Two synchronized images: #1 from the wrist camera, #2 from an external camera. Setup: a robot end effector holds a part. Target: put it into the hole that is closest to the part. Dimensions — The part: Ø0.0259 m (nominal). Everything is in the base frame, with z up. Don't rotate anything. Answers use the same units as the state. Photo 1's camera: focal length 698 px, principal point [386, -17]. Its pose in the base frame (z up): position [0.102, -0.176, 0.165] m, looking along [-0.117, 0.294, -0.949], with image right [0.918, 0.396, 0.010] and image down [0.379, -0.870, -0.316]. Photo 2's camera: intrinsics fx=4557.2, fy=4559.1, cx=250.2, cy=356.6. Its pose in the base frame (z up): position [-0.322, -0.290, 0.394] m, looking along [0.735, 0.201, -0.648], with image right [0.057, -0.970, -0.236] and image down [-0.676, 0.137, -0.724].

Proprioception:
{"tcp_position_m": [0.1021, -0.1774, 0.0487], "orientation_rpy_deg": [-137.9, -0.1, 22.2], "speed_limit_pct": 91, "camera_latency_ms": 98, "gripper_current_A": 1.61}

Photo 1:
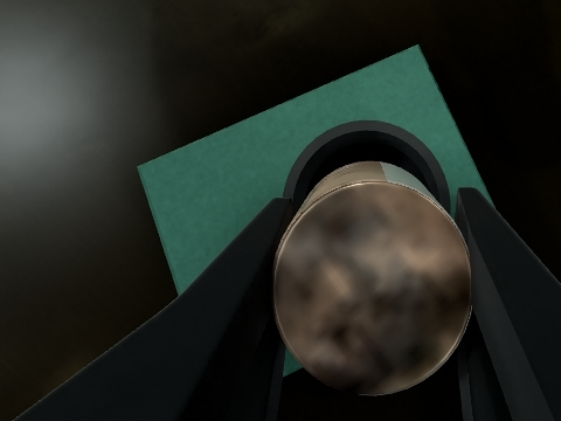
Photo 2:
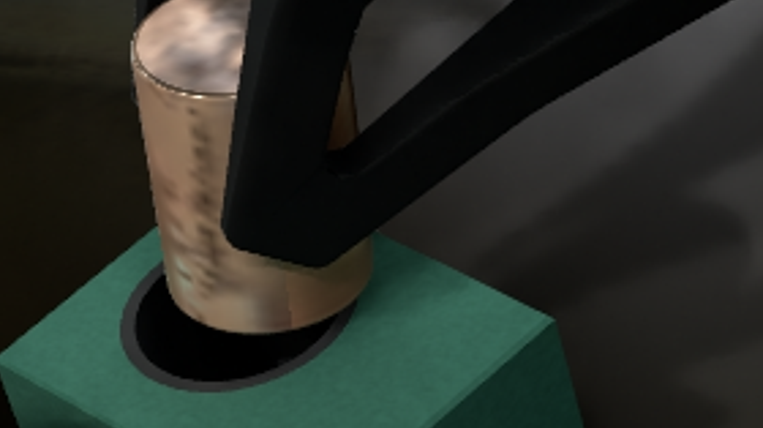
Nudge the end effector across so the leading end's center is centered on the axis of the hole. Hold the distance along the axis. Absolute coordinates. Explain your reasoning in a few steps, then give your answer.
Now at [0.1021, -0.1774, 0.0487]
Move by [-0.0027, 0.0046, 0.0000]
x: 0.1021 - 0.0027 = 0.0994
y: -0.1774 + 0.0046 = -0.1728
z: 0.0487 + 0.0000 = 0.0487
Answer: [0.0994, -0.1728, 0.0487]

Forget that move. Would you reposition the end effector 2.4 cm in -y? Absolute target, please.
[0.1021, -0.2014, 0.0487]
